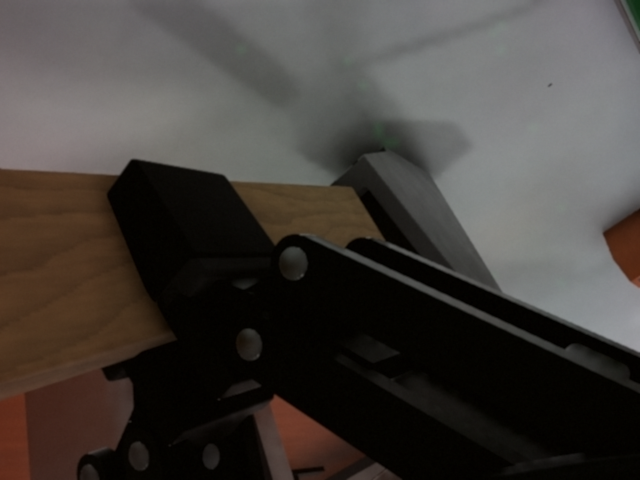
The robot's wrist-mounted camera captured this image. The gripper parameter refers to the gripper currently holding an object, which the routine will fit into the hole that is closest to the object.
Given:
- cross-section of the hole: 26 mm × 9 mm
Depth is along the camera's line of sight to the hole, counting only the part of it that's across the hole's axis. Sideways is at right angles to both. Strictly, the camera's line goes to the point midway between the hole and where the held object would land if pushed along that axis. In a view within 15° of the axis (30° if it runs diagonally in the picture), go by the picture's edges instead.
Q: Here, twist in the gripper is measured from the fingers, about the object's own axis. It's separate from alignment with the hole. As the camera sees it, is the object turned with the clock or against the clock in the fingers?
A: with

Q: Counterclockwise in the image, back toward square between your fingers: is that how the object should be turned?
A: Yes

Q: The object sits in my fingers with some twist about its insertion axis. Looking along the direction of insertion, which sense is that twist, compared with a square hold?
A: Clockwise

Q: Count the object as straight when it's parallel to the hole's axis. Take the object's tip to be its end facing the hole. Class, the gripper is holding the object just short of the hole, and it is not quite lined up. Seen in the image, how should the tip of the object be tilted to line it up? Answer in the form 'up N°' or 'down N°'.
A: up 7°

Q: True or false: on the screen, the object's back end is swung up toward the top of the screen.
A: True

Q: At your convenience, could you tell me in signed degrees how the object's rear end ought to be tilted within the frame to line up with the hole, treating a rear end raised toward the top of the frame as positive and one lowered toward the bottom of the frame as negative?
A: -7°

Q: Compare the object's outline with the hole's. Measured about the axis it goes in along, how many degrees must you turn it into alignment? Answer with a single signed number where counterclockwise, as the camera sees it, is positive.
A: +4 degrees

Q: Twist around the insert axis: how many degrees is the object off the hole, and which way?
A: 4°, clockwise

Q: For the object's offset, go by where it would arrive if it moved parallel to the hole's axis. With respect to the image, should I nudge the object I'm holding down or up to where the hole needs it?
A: down

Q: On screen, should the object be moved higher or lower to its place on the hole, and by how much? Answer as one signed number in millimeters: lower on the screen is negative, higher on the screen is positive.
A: -2.1 mm
